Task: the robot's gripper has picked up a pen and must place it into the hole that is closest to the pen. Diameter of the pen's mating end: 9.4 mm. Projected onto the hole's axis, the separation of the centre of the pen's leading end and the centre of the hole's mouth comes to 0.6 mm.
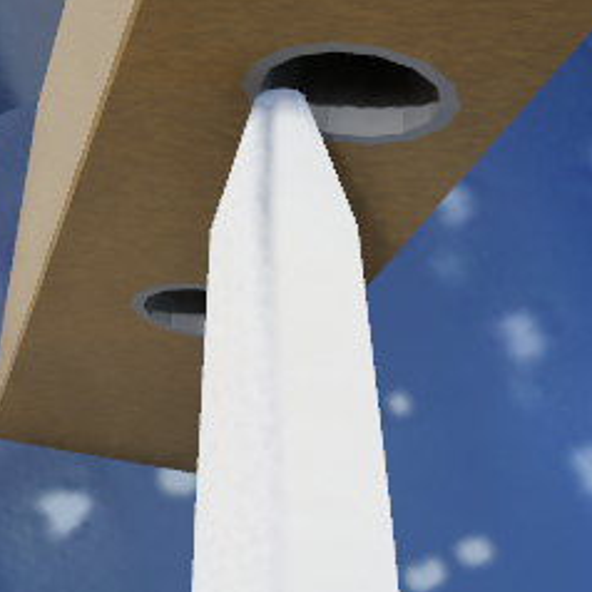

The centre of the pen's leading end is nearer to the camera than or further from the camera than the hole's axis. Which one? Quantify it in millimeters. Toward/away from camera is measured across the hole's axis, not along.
0.3 mm further
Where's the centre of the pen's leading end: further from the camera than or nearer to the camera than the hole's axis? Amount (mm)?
0.3 mm further
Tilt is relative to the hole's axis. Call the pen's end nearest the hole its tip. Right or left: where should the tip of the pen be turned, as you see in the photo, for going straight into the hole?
right
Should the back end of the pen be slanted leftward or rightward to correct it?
It should be slanted leftward.
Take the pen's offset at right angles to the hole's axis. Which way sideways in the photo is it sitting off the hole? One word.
left
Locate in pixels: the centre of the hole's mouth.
(350, 96)
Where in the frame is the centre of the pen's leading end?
(280, 100)
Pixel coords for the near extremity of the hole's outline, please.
(358, 52)
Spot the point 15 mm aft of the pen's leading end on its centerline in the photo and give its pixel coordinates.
(287, 343)
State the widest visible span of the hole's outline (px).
181
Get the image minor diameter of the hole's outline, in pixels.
82
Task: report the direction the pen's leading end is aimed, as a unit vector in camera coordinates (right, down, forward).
[-0.02, -0.97, 0.23]
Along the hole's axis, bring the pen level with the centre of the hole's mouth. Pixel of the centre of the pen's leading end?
(281, 90)
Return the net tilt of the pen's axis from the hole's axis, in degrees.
8.4
